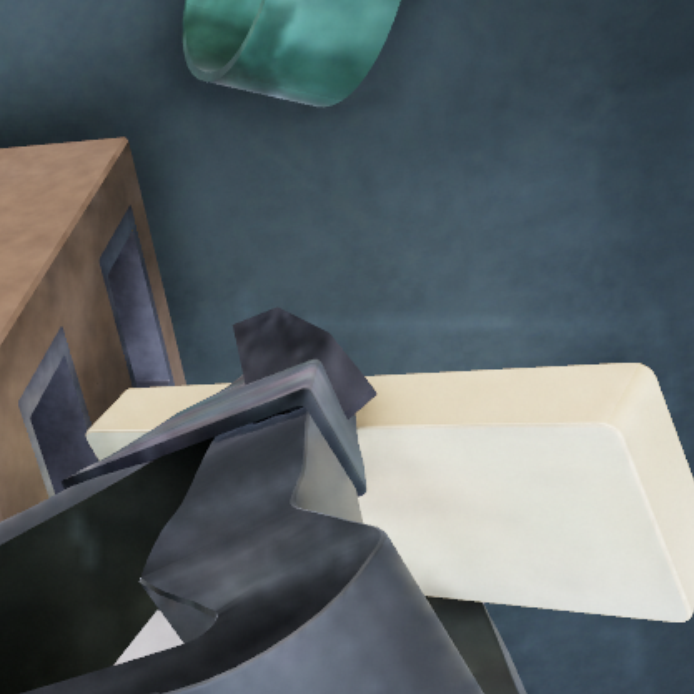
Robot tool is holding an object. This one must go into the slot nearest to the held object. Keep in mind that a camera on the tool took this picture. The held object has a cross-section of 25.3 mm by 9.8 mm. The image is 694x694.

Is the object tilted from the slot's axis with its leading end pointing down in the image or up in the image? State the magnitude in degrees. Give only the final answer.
up, 1°
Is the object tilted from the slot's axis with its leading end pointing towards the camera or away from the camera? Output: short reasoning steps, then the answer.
If it were straight, the object would be seen about 71° from end-on
It's seen about 43° from end-on
Its rear end leans 71 - 43 = 28° towards the camera, so its leading end points away from the camera
Final answer: away
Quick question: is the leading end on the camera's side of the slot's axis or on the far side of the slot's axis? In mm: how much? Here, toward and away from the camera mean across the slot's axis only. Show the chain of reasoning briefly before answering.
Leading end at (143, 479), slot at (75, 471)
Gap along the axis ≈ 7.6 mm
Pushed straight in, it lands at (94, 479)
Its miss has a component of 19.1 px away from the camera
Scale that way ≈ 2.69 px/mm
Offset = 19.1 / 2.69 = 7.1 mm
Final answer: far side, 7.1 mm
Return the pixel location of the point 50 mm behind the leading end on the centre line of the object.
(448, 488)
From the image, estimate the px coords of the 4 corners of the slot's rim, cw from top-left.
(64, 354), (113, 517), (85, 586), (29, 417)
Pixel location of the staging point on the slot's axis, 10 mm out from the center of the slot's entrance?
(143, 472)
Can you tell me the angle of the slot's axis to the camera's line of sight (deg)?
67°
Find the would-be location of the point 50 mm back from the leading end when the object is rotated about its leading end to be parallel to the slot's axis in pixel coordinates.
(509, 481)
